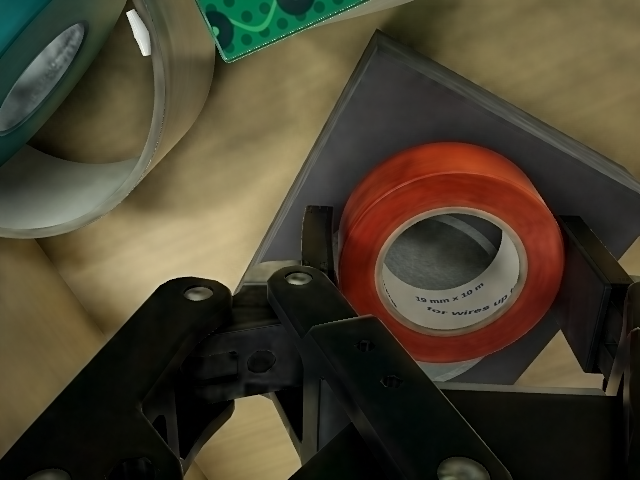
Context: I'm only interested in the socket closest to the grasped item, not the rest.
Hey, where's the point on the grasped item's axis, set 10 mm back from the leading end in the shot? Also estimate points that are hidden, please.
(445, 256)
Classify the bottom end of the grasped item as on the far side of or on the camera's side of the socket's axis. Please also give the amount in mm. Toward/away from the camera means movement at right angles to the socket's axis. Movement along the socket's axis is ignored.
20.7 mm to the camera's side
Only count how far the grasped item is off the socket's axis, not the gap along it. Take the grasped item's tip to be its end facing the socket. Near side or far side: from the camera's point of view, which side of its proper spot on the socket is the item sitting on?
Near side
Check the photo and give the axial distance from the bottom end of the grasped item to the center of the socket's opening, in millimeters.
2.6
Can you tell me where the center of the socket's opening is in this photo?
(404, 304)
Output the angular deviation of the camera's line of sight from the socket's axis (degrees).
32.1
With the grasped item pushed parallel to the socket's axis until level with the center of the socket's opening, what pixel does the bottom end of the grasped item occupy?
(438, 233)
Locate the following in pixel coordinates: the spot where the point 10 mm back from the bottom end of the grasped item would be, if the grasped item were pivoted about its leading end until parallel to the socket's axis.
(443, 255)
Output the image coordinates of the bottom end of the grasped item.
(439, 237)
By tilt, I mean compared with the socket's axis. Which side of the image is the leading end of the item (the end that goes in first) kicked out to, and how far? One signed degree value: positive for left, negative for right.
1.9°
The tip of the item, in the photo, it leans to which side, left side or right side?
left
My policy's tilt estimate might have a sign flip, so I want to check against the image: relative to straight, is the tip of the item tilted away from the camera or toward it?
The tip is tilted toward the camera.
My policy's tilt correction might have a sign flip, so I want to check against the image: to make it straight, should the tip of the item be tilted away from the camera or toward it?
The tip should be tilted away from the camera.
